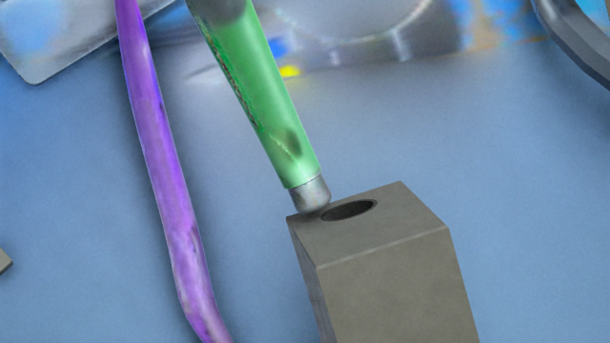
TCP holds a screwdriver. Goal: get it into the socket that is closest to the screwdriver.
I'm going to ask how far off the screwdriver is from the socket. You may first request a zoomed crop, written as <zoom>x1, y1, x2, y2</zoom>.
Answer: <zoom>180, 60, 420, 300</zoom>
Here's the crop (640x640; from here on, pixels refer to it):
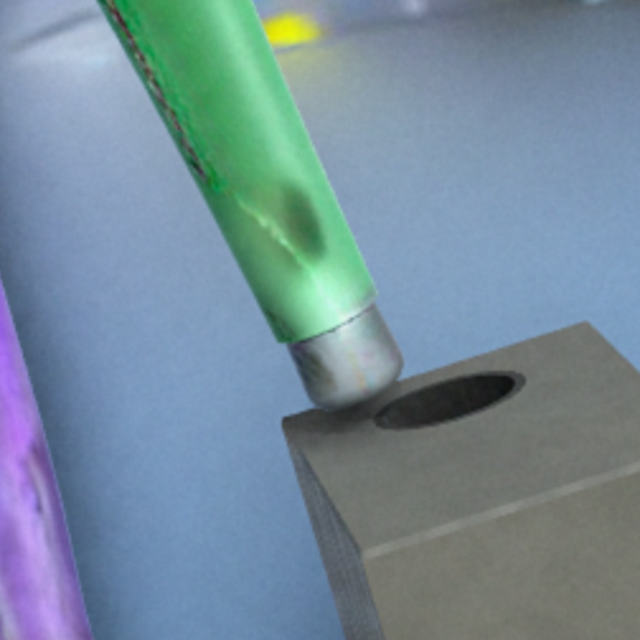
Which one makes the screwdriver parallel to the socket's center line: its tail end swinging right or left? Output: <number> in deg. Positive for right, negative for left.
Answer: +8.9
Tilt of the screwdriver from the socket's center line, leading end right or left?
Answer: right
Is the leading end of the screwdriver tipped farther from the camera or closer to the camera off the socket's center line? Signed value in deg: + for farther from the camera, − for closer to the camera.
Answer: -1.5
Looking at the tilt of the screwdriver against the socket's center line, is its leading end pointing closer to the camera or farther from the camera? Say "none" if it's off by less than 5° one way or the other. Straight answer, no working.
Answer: none
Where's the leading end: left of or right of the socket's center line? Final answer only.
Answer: left
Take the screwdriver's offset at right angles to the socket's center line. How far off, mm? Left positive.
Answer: 7.5 mm
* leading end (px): (363, 393)
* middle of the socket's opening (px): (449, 400)
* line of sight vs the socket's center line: 74.5°
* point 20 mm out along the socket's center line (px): (391, 197)
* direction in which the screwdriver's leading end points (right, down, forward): [0.42, 0.88, 0.21]
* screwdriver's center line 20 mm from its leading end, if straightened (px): (303, 191)
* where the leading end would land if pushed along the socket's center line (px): (371, 418)
